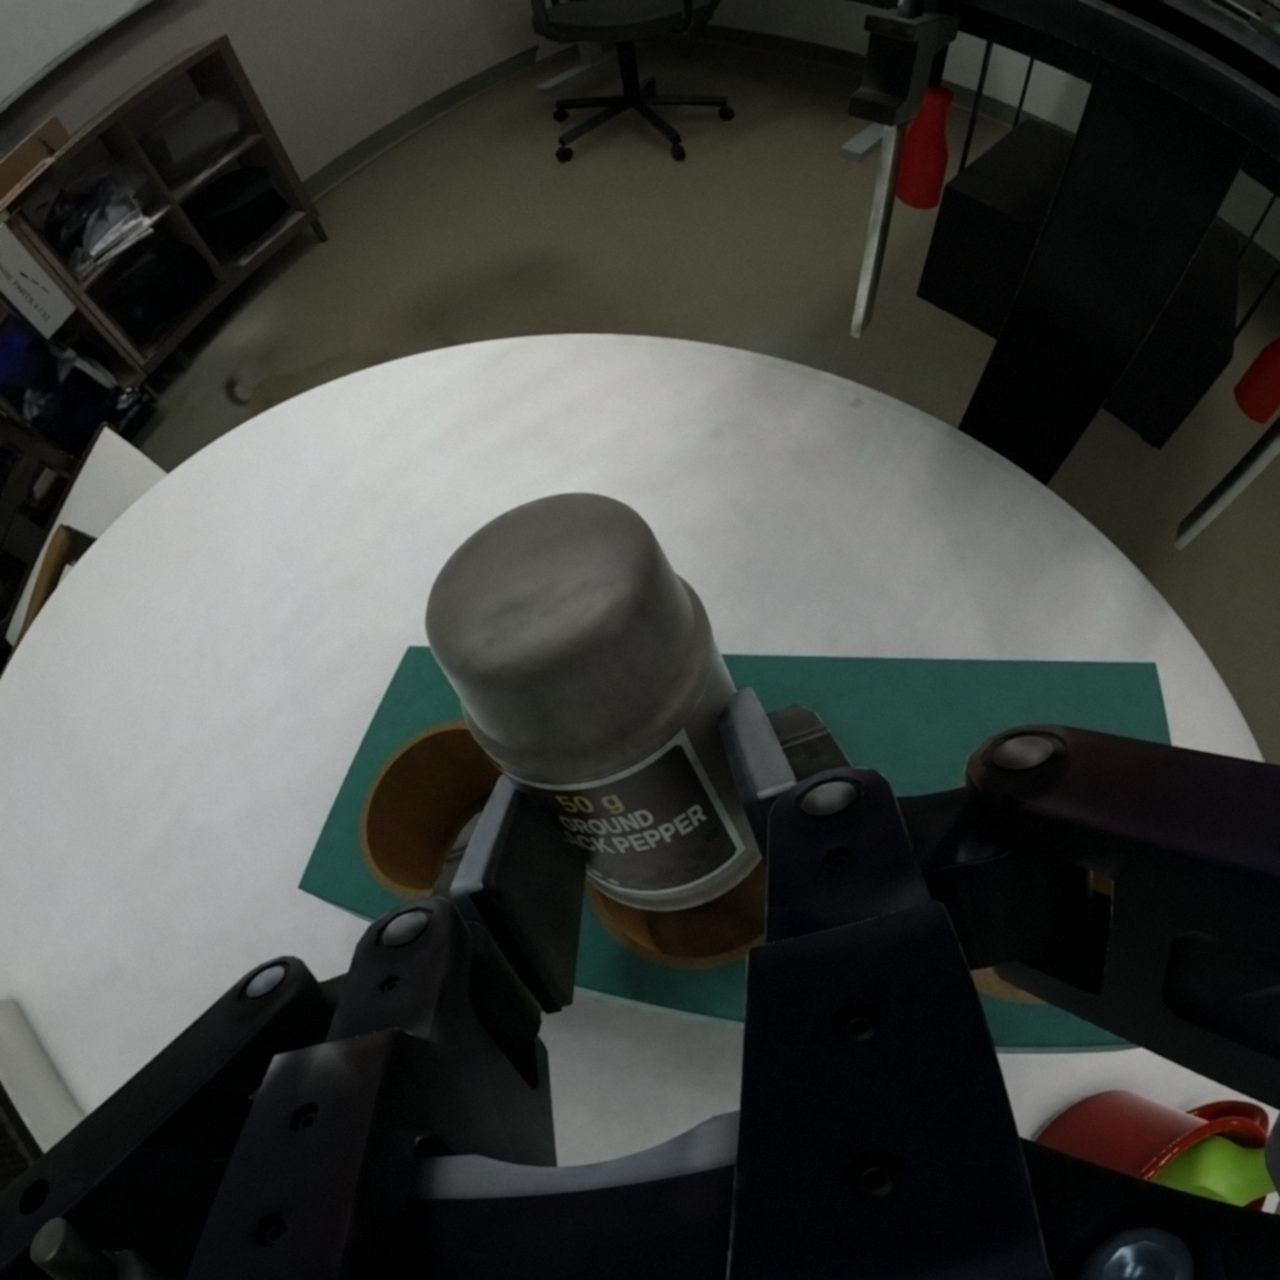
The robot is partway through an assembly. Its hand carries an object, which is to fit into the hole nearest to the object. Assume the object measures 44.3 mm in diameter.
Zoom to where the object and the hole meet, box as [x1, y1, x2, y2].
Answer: [330, 350, 950, 970]
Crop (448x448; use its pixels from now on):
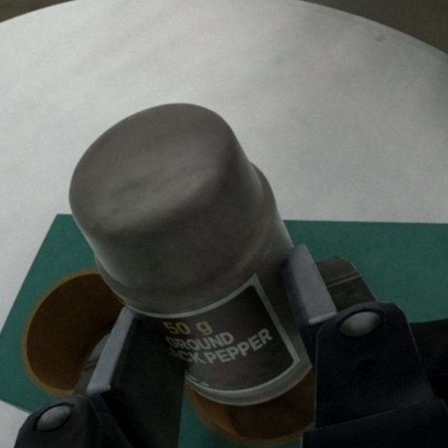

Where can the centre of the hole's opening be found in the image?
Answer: (265, 361)

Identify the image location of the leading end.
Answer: (247, 331)

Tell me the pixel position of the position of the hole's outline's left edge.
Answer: (191, 369)

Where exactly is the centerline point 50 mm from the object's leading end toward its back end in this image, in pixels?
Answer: (183, 222)

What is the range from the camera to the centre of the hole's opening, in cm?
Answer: 14.5 cm

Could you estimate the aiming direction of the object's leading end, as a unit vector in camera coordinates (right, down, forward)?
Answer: [0.29, 0.63, 0.72]

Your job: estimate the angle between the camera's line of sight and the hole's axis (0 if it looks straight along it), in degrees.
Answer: 24°

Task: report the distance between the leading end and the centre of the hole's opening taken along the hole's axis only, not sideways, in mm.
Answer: 16.5 mm

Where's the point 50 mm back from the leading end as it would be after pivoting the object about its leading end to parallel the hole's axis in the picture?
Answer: (179, 230)

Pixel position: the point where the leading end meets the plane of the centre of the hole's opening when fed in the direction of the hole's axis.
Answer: (260, 351)

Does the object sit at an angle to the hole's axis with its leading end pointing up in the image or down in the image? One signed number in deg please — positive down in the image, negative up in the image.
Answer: +2

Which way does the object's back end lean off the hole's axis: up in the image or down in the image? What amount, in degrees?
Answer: up, 2°

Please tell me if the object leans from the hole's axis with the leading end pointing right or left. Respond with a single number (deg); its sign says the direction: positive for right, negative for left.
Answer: -1

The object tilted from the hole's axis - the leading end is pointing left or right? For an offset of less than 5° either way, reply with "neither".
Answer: neither

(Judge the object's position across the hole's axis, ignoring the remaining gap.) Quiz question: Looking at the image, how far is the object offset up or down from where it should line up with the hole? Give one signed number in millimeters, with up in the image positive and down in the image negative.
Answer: +3.5 mm

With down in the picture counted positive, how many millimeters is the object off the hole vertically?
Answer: -3.5 mm

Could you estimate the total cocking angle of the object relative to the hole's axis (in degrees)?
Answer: 2°
